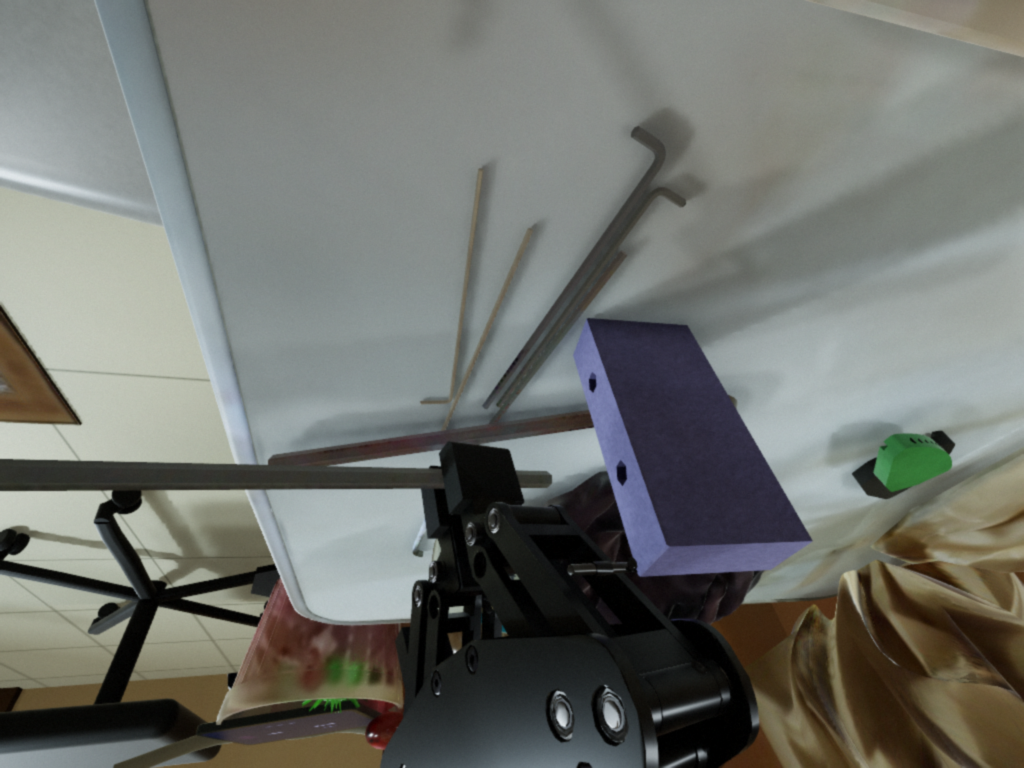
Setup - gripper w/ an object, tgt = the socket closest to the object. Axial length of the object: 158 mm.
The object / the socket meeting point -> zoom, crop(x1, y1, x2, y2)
crop(510, 400, 660, 550)
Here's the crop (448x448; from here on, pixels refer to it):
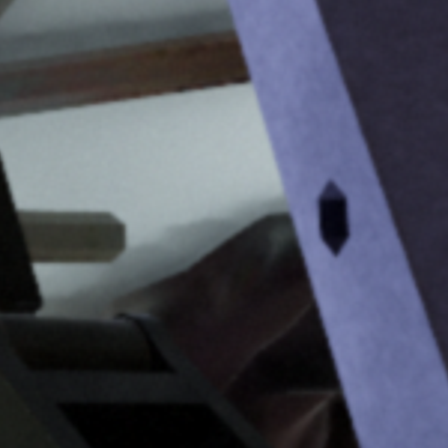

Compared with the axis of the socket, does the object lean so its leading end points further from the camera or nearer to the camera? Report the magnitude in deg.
24° further

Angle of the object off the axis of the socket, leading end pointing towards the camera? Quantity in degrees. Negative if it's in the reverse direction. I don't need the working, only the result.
-24
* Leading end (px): [113, 237]
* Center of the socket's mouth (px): [333, 217]
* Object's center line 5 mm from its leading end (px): [77, 237]
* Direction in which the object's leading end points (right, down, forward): [0.80, 0.13, 0.58]
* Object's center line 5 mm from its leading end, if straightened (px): [67, 237]
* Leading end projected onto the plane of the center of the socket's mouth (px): [335, 236]
